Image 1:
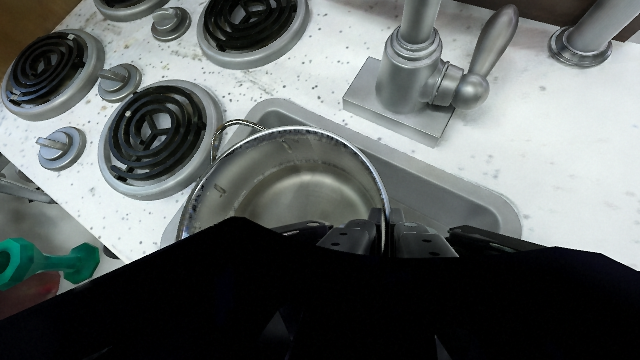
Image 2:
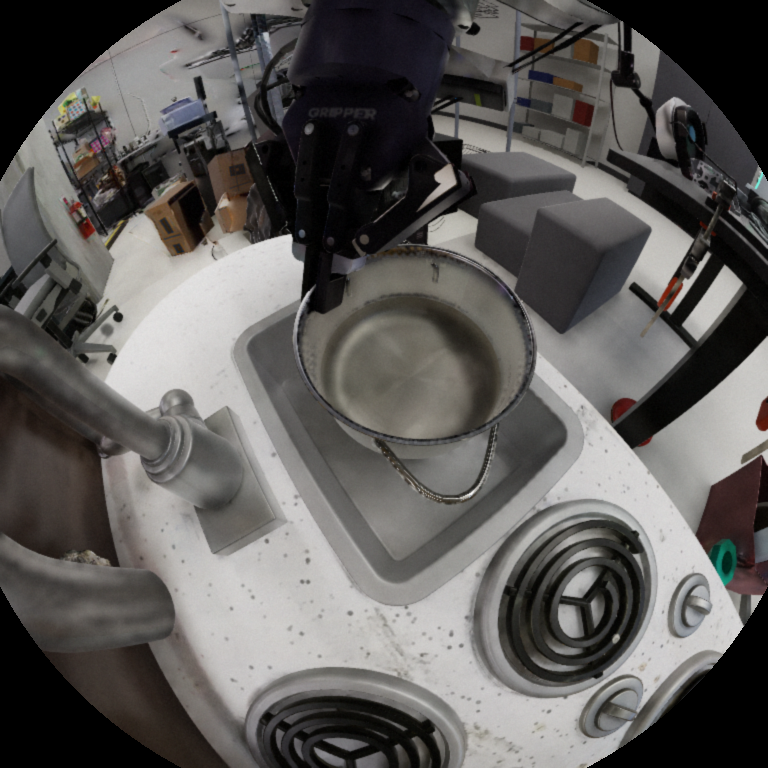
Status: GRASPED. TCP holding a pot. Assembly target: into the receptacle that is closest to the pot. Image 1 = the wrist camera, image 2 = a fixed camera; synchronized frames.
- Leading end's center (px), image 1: (305, 239)
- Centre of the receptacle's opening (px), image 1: (323, 232)
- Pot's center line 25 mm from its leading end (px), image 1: (295, 233)
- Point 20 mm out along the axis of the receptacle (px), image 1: (319, 229)
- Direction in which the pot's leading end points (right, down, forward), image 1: [0.24, 0.37, 0.90]
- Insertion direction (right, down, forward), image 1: [0.16, 0.31, 0.94]
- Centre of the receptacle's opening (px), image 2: (389, 381)
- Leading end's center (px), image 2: (410, 376)
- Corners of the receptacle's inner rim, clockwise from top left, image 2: (242, 341), (388, 265), (573, 433), (390, 591)
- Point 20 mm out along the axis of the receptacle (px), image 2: (388, 365)
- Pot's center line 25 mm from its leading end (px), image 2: (412, 357)
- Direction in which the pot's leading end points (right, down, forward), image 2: [0.02, 0.44, 0.90]
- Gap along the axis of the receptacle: 6.8 mm
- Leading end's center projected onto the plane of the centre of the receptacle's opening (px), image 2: (409, 381)
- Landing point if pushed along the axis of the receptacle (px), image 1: (307, 239)
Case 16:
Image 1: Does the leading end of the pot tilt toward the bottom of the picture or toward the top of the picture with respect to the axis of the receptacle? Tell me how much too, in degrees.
5 degrees down
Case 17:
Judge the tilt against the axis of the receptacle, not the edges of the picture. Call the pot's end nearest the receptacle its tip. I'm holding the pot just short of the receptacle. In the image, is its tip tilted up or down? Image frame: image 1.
Down
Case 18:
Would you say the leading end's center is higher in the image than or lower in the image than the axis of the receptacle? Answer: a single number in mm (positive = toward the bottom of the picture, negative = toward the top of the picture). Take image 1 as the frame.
5.6
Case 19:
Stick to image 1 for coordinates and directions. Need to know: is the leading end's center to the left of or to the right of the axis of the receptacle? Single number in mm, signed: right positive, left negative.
-13.1
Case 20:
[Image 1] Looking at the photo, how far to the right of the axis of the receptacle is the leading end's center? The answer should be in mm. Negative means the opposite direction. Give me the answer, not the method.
-13.1
